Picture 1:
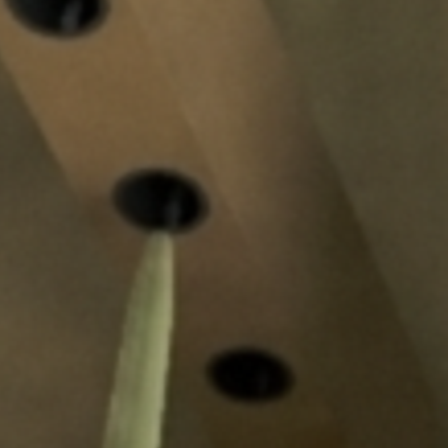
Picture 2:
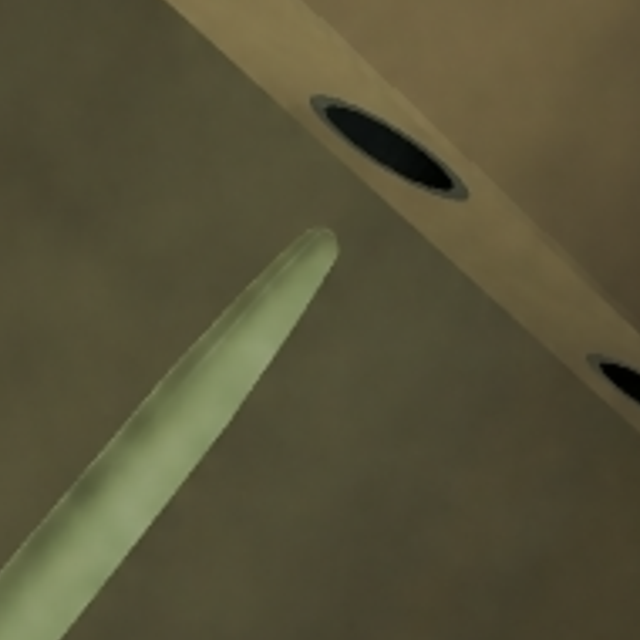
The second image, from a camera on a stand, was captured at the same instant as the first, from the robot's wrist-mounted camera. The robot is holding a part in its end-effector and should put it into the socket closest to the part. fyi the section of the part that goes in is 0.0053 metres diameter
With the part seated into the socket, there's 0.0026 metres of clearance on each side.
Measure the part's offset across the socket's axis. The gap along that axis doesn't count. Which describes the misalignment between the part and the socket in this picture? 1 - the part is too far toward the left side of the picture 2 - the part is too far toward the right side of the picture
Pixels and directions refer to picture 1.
2

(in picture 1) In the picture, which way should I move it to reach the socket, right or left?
left

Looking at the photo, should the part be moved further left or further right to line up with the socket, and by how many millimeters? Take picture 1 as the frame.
Further left, 0.7 mm

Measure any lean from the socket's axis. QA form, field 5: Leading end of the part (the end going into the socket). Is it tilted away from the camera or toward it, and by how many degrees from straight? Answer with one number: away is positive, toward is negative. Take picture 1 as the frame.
18°

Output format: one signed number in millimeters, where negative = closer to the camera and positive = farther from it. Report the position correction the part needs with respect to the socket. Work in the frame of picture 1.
2.5
